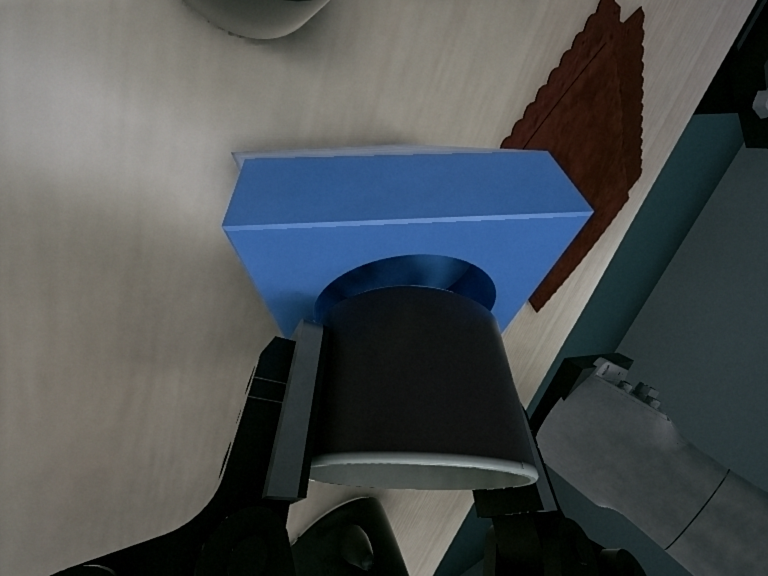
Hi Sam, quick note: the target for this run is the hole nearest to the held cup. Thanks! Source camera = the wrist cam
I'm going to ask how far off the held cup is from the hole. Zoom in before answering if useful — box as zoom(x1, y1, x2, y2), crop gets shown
zoom(250, 120, 660, 530)
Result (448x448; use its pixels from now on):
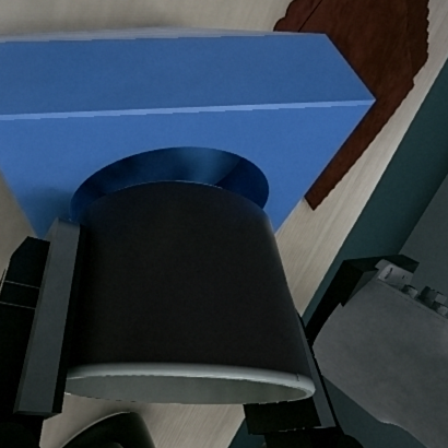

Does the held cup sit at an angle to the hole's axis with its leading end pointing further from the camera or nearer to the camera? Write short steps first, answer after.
If it were straight, the held cup would be seen about 64° from end-on
It's seen about 61° from end-on
Its back end leans 64 - 61 = 3° nearer to the camera, so its leading end points further from the camera
Answer: further

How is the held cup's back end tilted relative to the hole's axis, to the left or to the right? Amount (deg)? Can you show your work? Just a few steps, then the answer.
Leading end at (170, 234)
30 mm back along its center line: (172, 343)
If it were straight, that would be at (186, 343)
The difference has a component of 13.9 px to the left
At about 4.07 px/mm, that's 13.9 / 4.07 = 3.4 mm
Its back end leans asin(3.4 / 30) = 7° that way, so its leading end points to the right
Answer: left, 7 degrees

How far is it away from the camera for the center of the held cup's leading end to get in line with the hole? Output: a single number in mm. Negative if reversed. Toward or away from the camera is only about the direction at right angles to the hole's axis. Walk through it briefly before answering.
Leading end at (170, 234), hole at (169, 213)
Gap along the axis ≈ 7.3 mm
Pushed straight in, it lands at (167, 213)
Its miss has a component of 0.0 px further from the camera
Scale that way ≈ 1.59 px/mm
Offset = 0.0 / 1.59 = 0.0 mm
Answer: 0.0

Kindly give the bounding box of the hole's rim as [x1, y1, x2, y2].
[69, 146, 268, 254]

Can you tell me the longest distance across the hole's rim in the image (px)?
201 px

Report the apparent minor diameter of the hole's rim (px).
104 px

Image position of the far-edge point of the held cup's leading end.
(175, 271)

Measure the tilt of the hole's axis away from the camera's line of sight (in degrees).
60 degrees

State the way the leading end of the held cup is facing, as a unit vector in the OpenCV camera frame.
[0.03, -0.79, 0.61]

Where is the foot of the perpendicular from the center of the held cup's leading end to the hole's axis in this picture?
(172, 234)

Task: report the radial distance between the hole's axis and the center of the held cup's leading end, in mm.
0.5 mm
